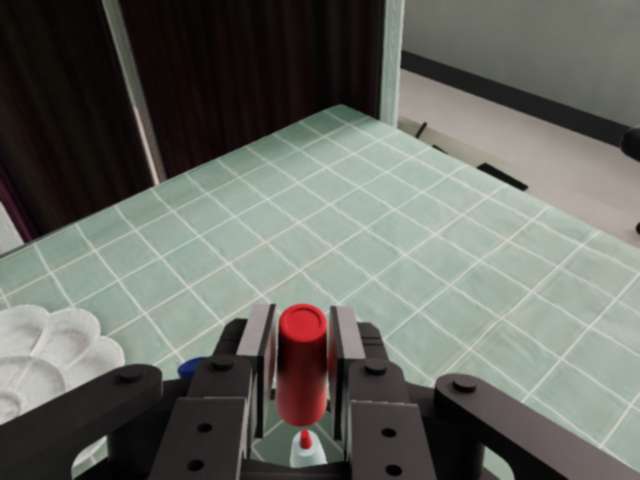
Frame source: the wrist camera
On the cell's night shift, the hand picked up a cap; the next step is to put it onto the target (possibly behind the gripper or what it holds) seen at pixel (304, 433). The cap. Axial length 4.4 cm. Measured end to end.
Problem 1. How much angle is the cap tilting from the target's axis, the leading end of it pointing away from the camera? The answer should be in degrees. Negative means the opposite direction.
+3

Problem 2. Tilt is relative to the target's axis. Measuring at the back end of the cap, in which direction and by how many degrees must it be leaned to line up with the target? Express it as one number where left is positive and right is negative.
+4°

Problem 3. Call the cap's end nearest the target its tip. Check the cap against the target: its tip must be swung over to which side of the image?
Right

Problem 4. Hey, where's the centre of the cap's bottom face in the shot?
[300, 402]

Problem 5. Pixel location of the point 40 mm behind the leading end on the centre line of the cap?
[302, 330]

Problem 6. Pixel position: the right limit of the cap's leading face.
[326, 399]

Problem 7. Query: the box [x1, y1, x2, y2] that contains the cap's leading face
[275, 379, 326, 427]

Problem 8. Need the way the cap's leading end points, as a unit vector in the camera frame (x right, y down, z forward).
[-0.04, 0.72, 0.69]

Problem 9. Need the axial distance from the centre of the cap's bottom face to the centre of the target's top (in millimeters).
21.1 mm

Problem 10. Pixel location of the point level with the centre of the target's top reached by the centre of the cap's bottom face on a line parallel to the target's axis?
[304, 433]
